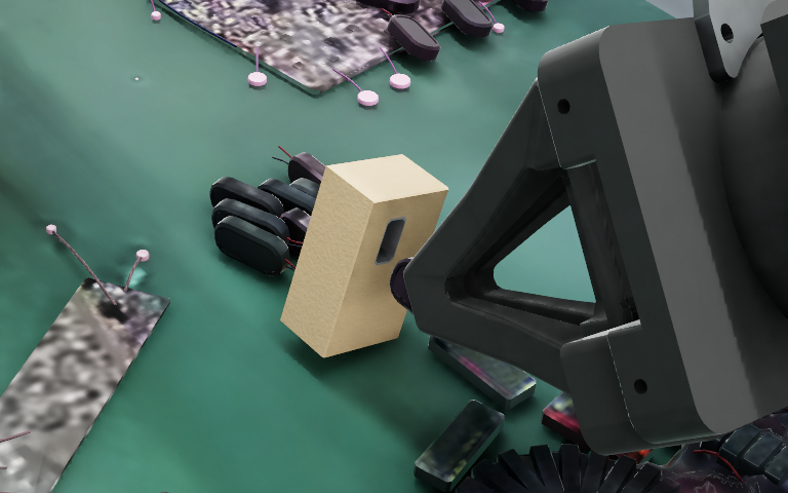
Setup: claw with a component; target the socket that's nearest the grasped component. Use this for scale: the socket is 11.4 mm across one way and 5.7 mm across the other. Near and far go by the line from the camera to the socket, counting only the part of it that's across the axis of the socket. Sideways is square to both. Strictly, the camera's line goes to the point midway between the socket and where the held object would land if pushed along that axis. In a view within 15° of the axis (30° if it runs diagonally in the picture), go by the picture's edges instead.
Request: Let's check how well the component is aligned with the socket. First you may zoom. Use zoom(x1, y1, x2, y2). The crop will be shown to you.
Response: zoom(300, 170, 430, 300)
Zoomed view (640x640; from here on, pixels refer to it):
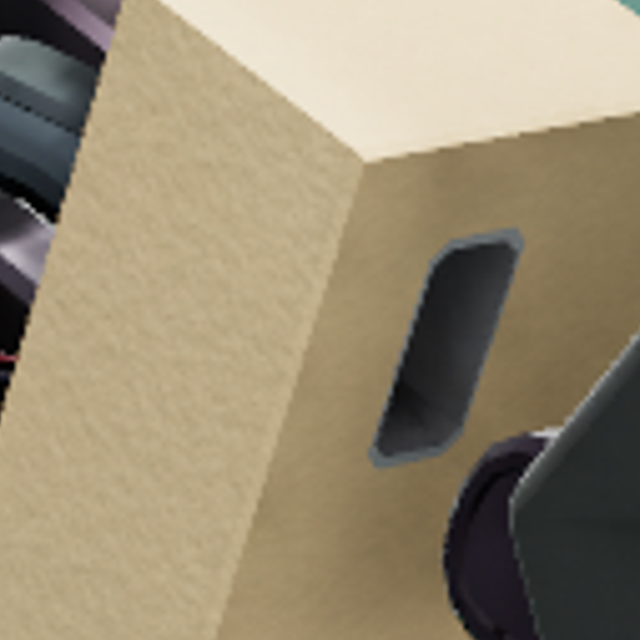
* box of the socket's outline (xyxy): [369, 236, 523, 461]
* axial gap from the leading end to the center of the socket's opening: 8.6 mm
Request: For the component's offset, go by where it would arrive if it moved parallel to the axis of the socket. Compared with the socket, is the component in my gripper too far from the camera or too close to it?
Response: It's too close to the camera.
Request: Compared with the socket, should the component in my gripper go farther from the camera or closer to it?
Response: It should go farther from the camera.
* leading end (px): [481, 493]
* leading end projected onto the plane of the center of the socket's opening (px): [359, 396]
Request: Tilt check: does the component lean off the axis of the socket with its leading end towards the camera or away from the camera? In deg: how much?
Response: 0 degrees
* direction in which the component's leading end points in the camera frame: [-0.66, -0.51, 0.55]
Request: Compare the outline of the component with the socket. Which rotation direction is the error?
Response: Clockwise
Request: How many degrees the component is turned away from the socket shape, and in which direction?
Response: 8° clockwise
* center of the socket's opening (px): [446, 348]
